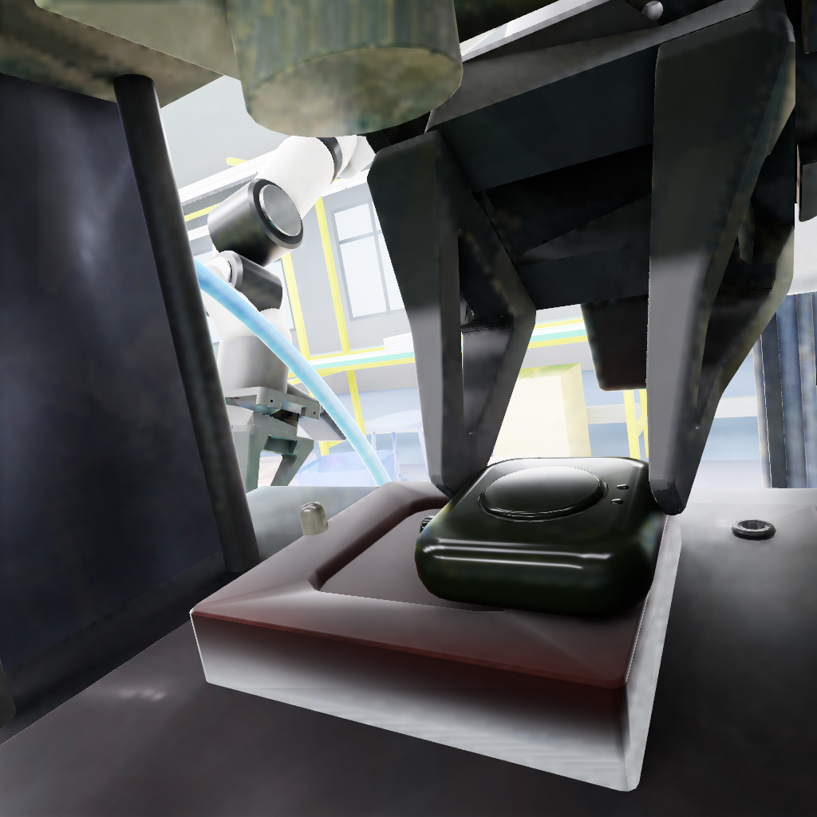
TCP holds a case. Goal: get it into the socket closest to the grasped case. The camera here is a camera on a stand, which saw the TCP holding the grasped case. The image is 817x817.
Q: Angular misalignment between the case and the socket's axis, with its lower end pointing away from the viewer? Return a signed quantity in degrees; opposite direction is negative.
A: 4
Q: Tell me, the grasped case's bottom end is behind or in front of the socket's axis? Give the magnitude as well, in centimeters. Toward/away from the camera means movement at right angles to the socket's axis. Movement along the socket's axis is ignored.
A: In front, 1.3 cm
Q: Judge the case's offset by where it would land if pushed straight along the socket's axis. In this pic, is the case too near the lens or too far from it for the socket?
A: Too near
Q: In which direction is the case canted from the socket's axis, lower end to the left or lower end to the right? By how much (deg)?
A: Right, 1°
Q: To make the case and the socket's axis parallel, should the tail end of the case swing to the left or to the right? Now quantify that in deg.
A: Right, 1°
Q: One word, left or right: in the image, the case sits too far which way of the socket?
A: right
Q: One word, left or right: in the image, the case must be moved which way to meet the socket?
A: left
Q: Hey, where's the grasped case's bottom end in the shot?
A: (549, 544)
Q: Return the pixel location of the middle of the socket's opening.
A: (454, 538)
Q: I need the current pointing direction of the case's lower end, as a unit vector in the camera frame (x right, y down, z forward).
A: [0.19, 0.96, 0.22]
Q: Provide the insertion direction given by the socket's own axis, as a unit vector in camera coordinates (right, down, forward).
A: [0.17, 0.97, 0.16]
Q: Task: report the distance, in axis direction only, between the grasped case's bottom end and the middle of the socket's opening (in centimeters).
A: 0.2 cm
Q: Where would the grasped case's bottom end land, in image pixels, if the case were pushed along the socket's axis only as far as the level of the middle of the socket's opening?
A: (550, 554)
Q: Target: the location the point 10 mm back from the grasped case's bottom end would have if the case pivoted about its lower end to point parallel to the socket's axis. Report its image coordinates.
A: (542, 492)
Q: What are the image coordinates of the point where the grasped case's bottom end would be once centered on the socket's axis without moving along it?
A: (453, 529)
